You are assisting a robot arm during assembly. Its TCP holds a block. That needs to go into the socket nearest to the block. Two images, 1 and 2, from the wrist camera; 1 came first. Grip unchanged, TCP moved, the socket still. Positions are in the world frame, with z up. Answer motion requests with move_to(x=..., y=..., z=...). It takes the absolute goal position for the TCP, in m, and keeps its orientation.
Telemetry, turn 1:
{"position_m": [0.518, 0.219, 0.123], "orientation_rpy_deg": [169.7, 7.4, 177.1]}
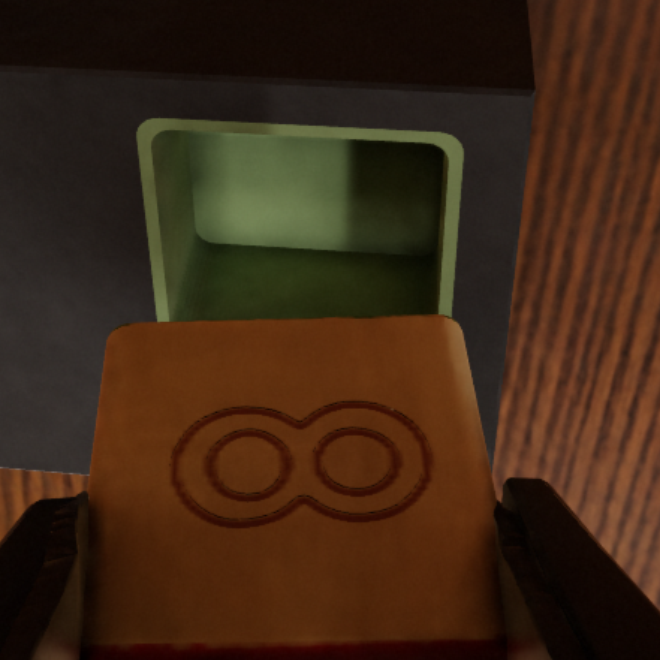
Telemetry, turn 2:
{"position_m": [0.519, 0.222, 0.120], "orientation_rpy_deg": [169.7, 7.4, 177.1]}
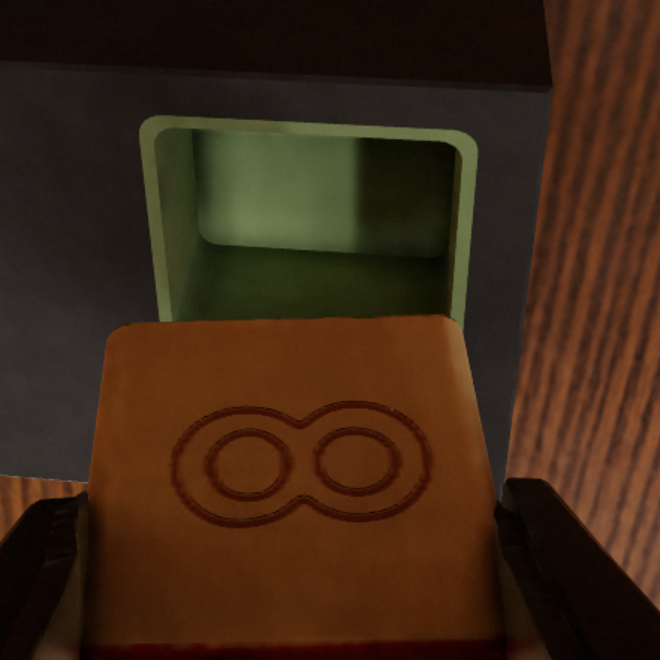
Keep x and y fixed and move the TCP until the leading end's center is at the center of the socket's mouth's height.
move_to(x=0.519, y=0.222, z=0.092)

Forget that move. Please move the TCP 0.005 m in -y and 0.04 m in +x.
move_to(x=0.559, y=0.217, z=0.120)

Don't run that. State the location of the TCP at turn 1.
[0.518, 0.219, 0.123]

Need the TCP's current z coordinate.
0.120 m
